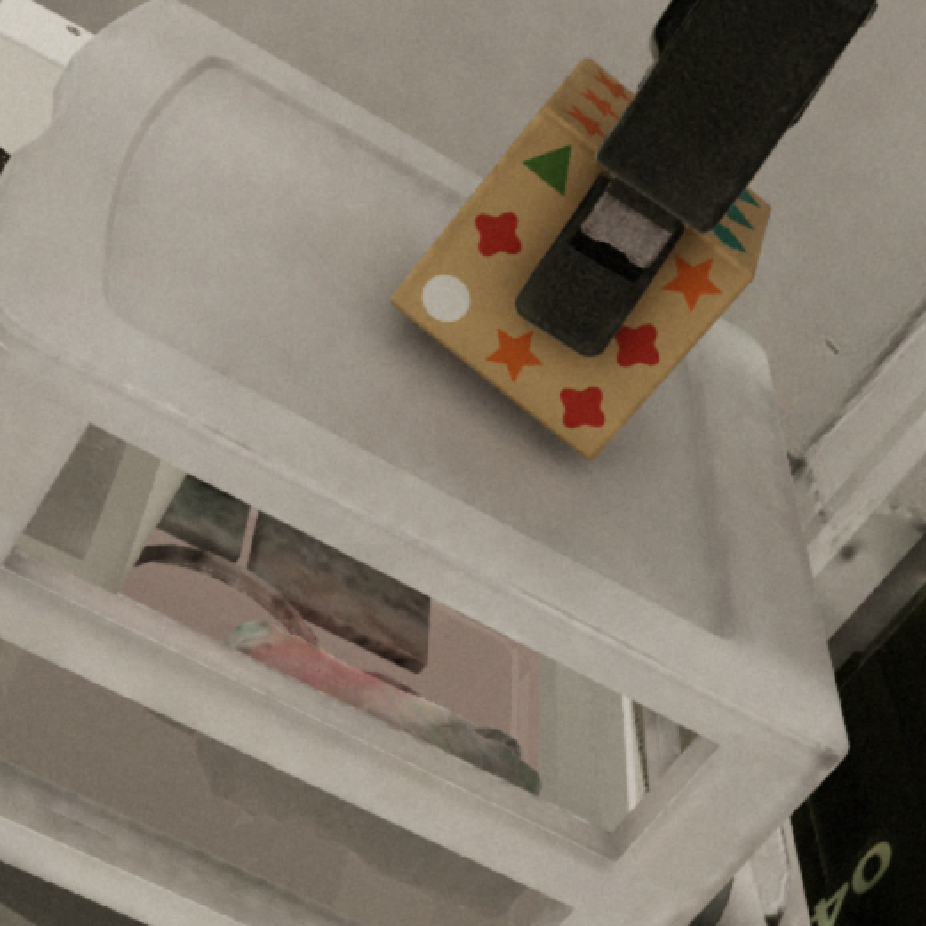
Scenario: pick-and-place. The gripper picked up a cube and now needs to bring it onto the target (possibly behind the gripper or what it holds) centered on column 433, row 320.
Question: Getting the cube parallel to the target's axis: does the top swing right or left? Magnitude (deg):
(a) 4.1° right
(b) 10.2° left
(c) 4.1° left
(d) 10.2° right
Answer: c

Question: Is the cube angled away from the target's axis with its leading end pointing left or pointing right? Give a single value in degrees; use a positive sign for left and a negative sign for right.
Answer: 4.1

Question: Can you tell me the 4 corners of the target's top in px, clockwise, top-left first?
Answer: [182, 44], [690, 334], [734, 652], [61, 300]

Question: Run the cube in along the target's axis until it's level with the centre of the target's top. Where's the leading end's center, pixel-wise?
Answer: [504, 354]

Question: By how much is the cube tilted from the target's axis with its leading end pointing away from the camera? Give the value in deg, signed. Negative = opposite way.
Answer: -2.6

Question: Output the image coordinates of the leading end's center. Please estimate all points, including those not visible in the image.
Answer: [512, 342]

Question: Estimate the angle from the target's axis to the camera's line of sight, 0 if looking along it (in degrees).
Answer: 64.6°

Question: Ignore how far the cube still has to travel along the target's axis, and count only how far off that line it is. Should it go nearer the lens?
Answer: Yes

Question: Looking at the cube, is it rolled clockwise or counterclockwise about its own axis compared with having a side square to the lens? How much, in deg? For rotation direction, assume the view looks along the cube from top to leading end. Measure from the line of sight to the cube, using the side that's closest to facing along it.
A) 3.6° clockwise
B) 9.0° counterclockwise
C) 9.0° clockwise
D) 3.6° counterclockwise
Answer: D

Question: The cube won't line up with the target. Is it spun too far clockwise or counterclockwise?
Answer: It's spun 13.8° too far clockwise.

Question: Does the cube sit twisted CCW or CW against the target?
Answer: It sits twisted 13.8° CW.

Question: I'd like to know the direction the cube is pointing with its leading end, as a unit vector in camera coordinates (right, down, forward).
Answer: [-0.60, 0.71, 0.36]

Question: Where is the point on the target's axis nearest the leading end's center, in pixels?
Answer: [441, 308]

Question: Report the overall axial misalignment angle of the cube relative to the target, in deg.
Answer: 4.9°
